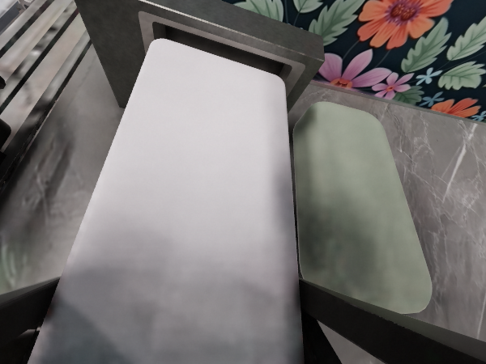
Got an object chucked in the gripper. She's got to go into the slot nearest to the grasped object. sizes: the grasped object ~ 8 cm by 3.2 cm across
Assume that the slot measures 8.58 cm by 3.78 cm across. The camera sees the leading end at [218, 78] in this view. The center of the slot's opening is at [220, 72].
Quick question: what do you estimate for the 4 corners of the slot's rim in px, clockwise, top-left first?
[151, 20], [293, 66], [269, 108], [159, 77]
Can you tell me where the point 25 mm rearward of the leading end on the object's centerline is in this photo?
[214, 107]
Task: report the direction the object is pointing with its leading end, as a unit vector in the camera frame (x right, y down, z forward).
[0.07, -0.91, 0.42]
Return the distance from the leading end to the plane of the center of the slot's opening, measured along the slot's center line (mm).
6.5
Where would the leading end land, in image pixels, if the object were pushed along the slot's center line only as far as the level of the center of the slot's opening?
[220, 72]
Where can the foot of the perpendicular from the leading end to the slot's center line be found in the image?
[218, 78]
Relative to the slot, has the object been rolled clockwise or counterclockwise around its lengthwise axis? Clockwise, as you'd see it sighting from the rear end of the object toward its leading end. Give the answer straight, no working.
clockwise
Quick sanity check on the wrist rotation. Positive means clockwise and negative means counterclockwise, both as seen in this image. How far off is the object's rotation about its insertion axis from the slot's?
4°
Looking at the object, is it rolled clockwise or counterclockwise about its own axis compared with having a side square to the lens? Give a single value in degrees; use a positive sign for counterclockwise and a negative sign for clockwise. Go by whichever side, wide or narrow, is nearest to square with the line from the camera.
-7
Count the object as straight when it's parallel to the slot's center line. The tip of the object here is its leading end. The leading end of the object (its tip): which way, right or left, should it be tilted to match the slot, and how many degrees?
Right, 5°
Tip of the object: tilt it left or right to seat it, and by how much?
Right by 5°
